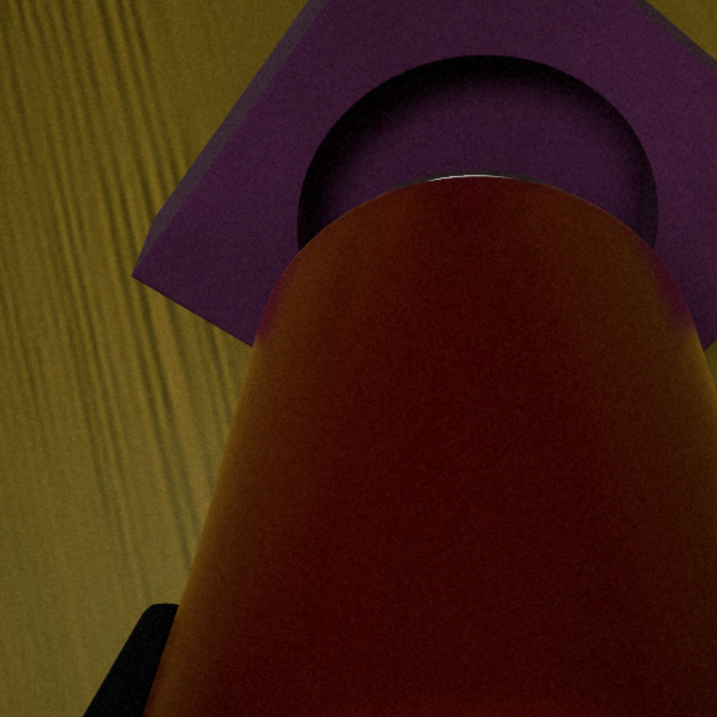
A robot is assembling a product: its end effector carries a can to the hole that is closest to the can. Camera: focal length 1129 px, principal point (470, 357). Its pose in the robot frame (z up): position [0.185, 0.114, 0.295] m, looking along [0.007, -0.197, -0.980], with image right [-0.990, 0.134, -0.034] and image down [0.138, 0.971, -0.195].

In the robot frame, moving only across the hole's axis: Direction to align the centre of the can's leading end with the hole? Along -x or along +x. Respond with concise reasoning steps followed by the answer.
Move right ≈ 3.1 mm, along [-1.00, -0.01, 0.01]
Move to the far side ≈ 0.0 mm, along [-0.02, 0.72, -0.70]
x: 3.1 × -1.0 + 0.0 × -0.02 = -3.1 mm
Answer: -x

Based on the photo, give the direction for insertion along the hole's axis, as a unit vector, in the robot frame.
[0.00, -0.70, -0.72]

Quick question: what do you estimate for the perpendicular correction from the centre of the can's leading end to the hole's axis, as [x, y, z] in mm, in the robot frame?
[-3.1, 0.0, 0.0]

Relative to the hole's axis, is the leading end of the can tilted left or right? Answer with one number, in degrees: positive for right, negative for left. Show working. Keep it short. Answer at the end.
Leading end at (474, 321)
50 mm back along its center line: (475, 529)
If it were straight, that would be at (503, 526)
The difference has a component of 28.3 px left
At about 8.06 px/mm, that's 28.3 / 8.06 = 3.5 mm
Its tail end leans asin(3.5 / 50) = 4° that way, so its leading end points right
Answer: 4

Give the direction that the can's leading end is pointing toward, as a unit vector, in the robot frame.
[-0.07, -0.69, -0.72]

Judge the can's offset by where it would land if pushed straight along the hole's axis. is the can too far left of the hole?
yes

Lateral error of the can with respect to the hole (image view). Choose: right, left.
Left

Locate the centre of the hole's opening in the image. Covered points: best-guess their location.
(479, 233)

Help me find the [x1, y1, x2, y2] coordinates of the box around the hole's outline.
[297, 56, 658, 382]

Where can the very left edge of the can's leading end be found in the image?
(311, 340)

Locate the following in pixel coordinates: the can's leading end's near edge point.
(449, 167)

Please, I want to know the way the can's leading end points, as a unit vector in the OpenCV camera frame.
[0.00, -0.54, 0.84]

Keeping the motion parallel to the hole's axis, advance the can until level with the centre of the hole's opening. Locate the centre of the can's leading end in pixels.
(462, 235)
